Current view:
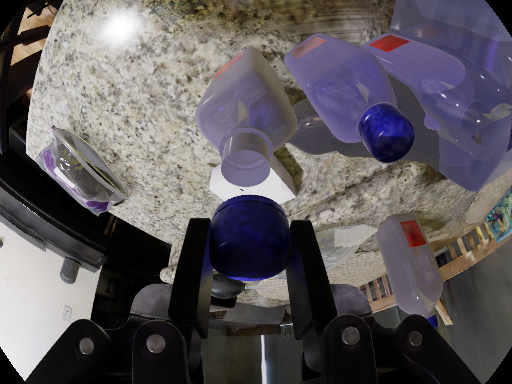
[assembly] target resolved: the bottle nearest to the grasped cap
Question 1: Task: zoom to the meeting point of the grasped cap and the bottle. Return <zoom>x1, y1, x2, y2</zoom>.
<zoom>120, 110, 350, 340</zoom>
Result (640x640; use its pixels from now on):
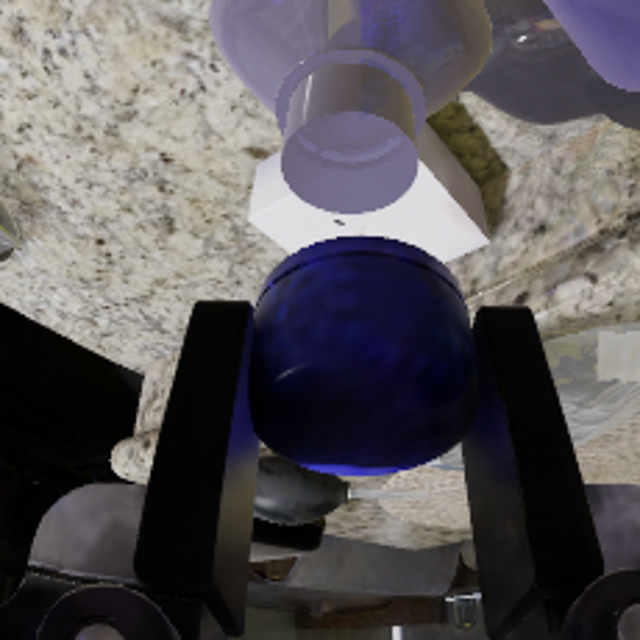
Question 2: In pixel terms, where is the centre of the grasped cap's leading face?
[360, 319]
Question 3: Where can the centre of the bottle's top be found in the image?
[349, 167]
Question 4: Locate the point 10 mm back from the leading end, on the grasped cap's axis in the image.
[361, 371]
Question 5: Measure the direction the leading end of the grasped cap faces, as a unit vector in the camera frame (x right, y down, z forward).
[-0.03, -0.59, 0.81]
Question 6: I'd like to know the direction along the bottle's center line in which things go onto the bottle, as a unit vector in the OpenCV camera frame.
[-0.03, -0.75, 0.66]
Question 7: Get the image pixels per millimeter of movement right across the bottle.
5.3
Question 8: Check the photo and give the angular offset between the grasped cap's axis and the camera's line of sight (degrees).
45
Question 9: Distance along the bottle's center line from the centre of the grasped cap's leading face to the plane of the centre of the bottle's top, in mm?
35 mm
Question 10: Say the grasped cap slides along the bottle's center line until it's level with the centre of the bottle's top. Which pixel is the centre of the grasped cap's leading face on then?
[358, 160]
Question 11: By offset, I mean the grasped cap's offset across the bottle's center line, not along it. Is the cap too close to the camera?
Yes.
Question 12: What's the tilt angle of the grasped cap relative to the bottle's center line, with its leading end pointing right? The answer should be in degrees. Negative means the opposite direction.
1
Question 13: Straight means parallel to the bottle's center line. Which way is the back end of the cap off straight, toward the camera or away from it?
Toward the camera, by 12°.
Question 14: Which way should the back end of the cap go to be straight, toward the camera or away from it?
Away from the camera, by 12°.
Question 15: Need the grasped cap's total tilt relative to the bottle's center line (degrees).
13
